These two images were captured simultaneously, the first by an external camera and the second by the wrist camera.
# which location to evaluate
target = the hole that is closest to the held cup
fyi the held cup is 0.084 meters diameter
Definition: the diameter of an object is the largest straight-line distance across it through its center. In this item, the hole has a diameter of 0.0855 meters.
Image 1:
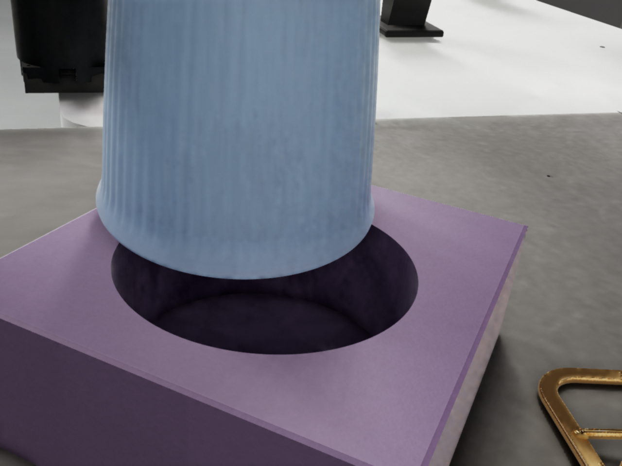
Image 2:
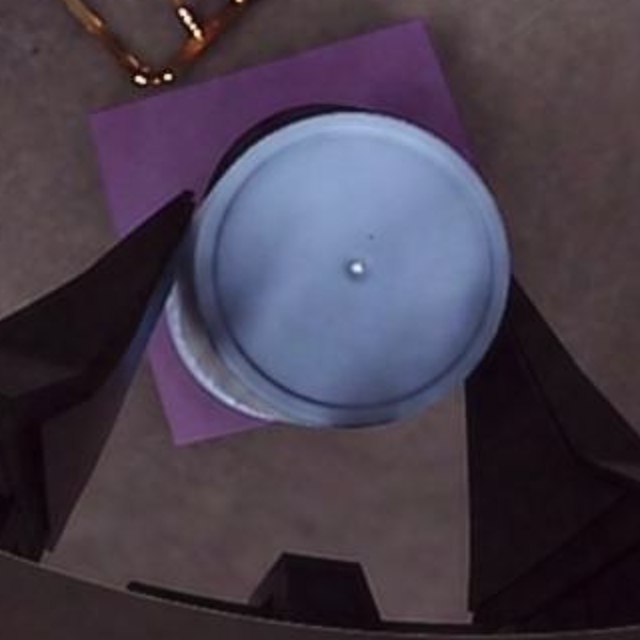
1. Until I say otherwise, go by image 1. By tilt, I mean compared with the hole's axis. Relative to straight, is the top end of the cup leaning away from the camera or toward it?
It leans 6 degrees toward the camera.
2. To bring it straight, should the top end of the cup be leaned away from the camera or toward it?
Lean it 6 degrees away from the camera.
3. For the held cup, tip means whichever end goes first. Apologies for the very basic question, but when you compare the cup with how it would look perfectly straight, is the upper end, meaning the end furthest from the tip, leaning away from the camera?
No
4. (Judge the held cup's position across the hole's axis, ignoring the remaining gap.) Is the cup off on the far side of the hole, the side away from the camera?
Yes
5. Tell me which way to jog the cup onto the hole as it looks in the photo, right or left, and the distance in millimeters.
Right, 9.7 millimeters
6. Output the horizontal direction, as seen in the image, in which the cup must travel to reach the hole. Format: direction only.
right
